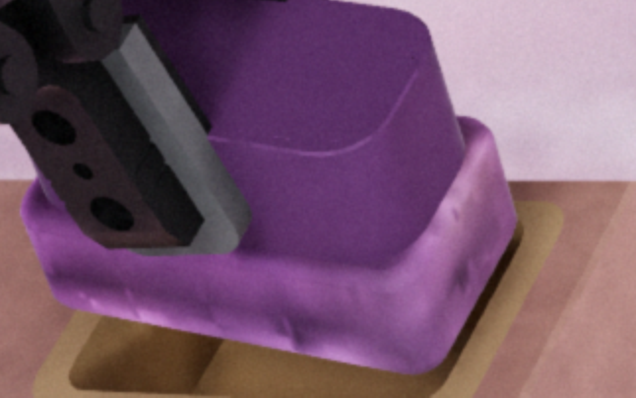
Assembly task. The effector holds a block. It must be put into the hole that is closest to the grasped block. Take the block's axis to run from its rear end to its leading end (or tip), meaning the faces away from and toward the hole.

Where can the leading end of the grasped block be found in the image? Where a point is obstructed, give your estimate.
(284, 262)

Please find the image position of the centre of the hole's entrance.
(291, 304)

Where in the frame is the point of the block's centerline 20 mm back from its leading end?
(248, 163)

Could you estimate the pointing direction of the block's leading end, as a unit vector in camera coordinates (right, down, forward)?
[0.26, 0.73, 0.64]

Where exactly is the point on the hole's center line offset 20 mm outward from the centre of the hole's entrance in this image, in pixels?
(231, 205)

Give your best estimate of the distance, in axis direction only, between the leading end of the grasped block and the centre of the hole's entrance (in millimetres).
8.8

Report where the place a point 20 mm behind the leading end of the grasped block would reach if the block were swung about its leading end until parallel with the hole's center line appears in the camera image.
(223, 161)

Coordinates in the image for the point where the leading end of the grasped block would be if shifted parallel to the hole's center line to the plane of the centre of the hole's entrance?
(310, 305)

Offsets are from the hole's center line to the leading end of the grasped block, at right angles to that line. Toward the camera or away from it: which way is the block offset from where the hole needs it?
Toward

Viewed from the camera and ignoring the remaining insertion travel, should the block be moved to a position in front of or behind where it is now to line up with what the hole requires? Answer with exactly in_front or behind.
behind

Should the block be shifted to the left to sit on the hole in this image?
Yes

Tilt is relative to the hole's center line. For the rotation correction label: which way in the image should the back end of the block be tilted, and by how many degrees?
Left, 8°

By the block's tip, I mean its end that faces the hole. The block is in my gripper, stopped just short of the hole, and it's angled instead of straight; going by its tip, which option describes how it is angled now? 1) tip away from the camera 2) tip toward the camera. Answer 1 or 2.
1

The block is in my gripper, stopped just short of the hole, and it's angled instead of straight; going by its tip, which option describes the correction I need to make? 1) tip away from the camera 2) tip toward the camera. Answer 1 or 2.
2

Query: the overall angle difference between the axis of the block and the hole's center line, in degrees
12
